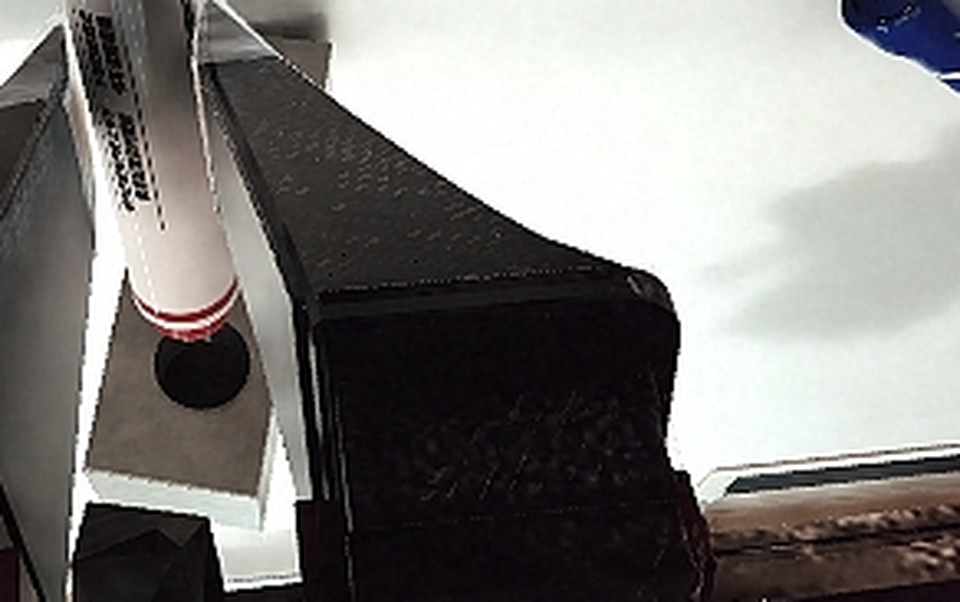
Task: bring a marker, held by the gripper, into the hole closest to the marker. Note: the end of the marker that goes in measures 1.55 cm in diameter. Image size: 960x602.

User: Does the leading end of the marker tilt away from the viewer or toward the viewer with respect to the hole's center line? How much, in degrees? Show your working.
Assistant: If it were straight, the marker would be seen about 20° from end-on
It's seen about 33° from end-on
Its rear end leans 33 - 20 = 13° away from the viewer, so its leading end points toward the viewer
So: toward, 13 deg
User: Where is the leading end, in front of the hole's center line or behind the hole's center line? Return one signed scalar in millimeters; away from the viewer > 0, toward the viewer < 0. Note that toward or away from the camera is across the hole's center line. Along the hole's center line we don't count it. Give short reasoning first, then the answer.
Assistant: Leading end at (190, 308), hole at (202, 362)
Gap along the axis ≈ 34.6 mm
Pushed straight in, it lands at (206, 377)
Its miss has a component of 15.0 px toward the viewer
Scale that way ≈ 5.74 px/mm
Offset = 15.0 / 5.74 = 2.6 mm
So: -2.6
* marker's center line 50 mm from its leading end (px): (146, 85)
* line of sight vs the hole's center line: 18 deg
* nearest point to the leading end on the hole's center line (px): (185, 291)
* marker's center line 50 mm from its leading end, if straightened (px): (156, 166)
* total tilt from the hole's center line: 13 deg
